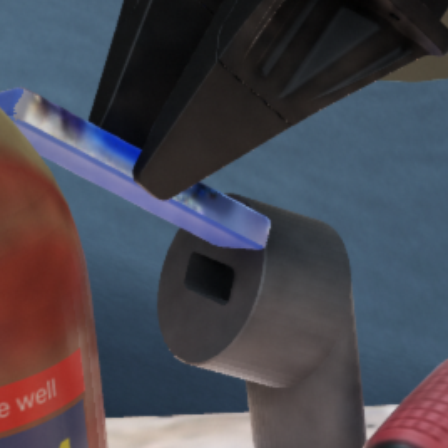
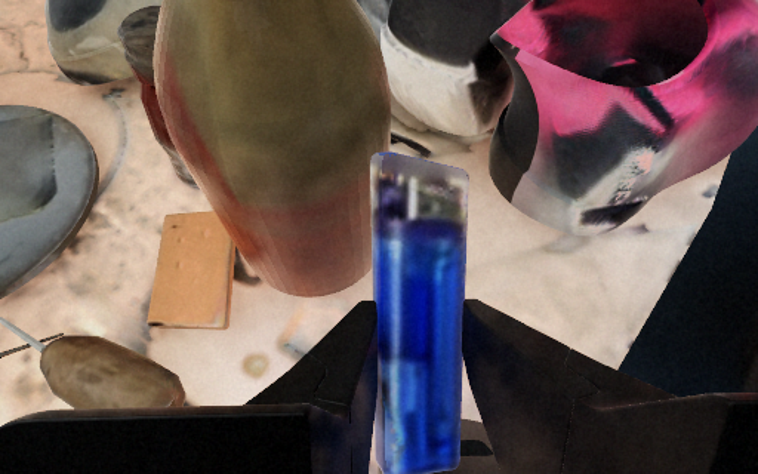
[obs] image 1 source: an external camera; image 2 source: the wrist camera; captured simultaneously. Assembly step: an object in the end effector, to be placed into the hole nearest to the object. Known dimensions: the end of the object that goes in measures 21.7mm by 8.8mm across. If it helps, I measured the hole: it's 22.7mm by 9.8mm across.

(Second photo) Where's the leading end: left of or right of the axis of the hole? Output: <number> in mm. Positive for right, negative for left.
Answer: -10.0
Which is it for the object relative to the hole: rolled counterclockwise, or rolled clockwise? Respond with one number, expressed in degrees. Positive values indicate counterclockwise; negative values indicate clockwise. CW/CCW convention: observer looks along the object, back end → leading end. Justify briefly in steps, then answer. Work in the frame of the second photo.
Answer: Across its leading end, its midline runs from [378, 473] to [454, 461]
Matched to the hole, that would run from [377, 467] to [456, 466]
So it's rolled about 11° counterclockwise
Final answer: 11
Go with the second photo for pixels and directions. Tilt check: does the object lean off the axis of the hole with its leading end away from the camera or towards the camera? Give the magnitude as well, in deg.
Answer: 9° away
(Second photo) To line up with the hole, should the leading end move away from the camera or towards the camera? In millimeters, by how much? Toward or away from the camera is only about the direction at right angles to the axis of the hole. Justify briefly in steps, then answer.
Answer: The second photo: leading end at [417, 466], hole at [452, 448]
The first photo: leading end at [246, 234], hole at [209, 278]
Let g be the gap along the axis, d the offset away from the second photo's camera, and s the offset to the right in the second photo
s ≈ -10.0 mm
In the second photo it looks -5.2 mm out along the axis: 0.9 g + 0.43 d + 0.02 s = -5.2
In the first photo it looks -13.2 mm across the axis (down is positive): 0.97 d - 0.23 s = -13.2
Solving: g = 2.1 mm, d = -16.0 mm
Final answer: 16.0 mm away
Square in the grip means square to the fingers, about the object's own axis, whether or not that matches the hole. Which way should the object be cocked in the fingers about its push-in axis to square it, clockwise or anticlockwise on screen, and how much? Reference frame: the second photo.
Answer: clockwise, 11°
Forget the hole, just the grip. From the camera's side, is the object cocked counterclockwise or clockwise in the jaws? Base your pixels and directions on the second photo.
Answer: counterclockwise
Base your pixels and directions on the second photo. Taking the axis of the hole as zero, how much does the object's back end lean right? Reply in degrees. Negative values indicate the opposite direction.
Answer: 1
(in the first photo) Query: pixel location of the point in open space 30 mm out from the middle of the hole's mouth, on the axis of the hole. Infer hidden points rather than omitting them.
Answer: [114, 250]
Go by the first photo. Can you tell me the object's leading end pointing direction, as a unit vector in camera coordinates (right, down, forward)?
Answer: [0.76, 0.37, 0.53]
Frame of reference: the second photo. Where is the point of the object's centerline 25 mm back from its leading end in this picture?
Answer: [417, 378]
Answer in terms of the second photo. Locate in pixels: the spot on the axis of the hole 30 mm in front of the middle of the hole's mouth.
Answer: [452, 348]
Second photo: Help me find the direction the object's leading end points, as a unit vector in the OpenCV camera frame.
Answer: [0.01, 0.99, 0.15]
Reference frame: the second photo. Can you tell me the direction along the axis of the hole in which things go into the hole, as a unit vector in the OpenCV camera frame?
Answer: [0.00, 1.00, 0.00]
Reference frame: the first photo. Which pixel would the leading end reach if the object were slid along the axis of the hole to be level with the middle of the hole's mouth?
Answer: [252, 236]
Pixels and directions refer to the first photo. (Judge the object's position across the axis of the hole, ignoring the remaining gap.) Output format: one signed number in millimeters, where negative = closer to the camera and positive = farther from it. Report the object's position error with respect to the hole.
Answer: -13.2
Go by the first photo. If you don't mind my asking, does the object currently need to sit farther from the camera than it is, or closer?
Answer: farther
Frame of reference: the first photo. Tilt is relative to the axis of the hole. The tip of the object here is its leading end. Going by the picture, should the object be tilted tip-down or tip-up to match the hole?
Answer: tip-up
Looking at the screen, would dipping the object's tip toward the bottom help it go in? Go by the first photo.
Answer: No
